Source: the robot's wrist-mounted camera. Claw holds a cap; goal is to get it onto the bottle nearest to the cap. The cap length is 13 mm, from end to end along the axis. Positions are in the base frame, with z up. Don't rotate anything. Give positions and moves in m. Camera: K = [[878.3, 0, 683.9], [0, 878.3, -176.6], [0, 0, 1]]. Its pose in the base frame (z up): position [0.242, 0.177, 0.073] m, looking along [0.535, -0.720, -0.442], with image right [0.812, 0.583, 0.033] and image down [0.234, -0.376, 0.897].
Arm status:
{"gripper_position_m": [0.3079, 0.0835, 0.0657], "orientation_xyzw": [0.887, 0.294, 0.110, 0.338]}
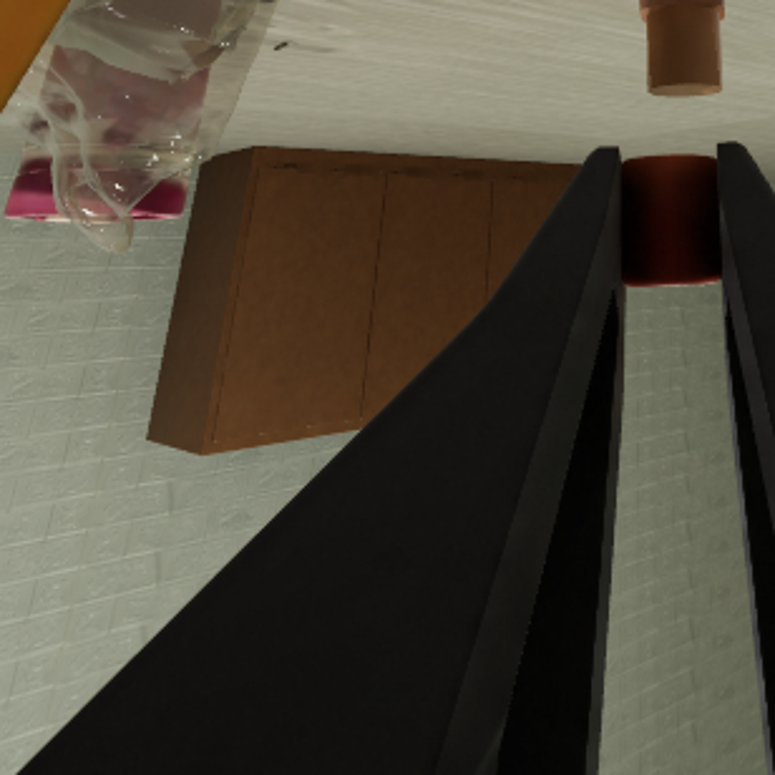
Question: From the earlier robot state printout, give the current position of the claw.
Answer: [0.3079, 0.0835, 0.0657]
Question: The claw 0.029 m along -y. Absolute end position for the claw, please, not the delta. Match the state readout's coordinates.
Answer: [0.3079, 0.0545, 0.0657]
